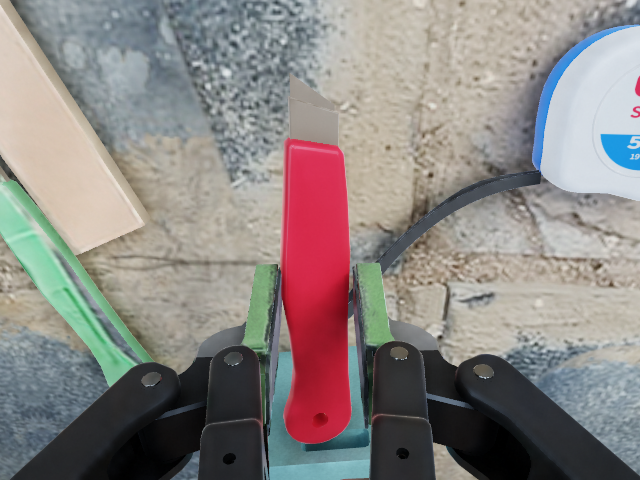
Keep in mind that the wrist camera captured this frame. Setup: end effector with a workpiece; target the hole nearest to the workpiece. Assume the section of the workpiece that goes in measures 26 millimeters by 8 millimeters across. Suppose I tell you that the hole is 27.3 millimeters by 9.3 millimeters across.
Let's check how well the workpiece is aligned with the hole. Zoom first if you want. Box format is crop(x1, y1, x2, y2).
crop(170, 150, 500, 480)
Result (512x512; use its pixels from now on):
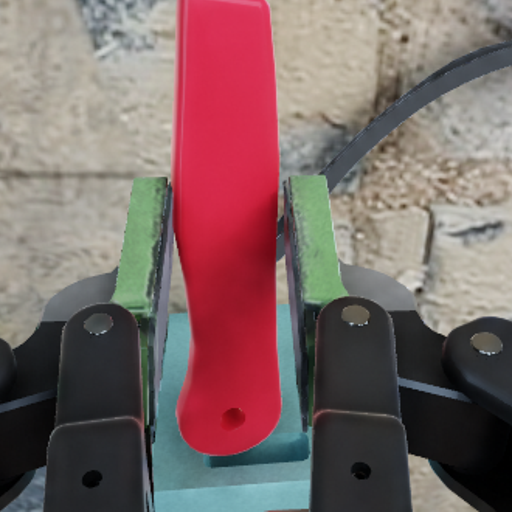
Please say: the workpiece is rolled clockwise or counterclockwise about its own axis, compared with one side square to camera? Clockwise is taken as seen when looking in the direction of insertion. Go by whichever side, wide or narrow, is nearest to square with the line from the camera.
counterclockwise
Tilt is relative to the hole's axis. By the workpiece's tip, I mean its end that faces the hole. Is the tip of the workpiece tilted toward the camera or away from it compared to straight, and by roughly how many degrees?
Away from the camera, 4°
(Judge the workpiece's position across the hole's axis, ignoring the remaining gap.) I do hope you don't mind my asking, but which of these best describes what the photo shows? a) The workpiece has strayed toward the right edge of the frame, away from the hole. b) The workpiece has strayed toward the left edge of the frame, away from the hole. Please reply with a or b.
b
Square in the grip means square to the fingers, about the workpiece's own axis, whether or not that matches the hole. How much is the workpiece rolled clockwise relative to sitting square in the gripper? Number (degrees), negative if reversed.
-13
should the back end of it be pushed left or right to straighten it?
left
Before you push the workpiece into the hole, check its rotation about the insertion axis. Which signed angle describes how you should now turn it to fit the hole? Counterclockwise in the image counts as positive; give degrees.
-13°
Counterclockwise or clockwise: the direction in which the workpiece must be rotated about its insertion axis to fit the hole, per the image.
clockwise
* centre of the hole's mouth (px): (256, 449)
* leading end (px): (229, 445)
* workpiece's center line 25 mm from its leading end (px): (227, 374)
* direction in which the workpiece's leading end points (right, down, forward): [0.02, 0.87, 0.49]
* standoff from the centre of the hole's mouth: 2.9 mm
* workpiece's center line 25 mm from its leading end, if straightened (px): (218, 370)
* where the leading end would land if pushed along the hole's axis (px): (231, 453)
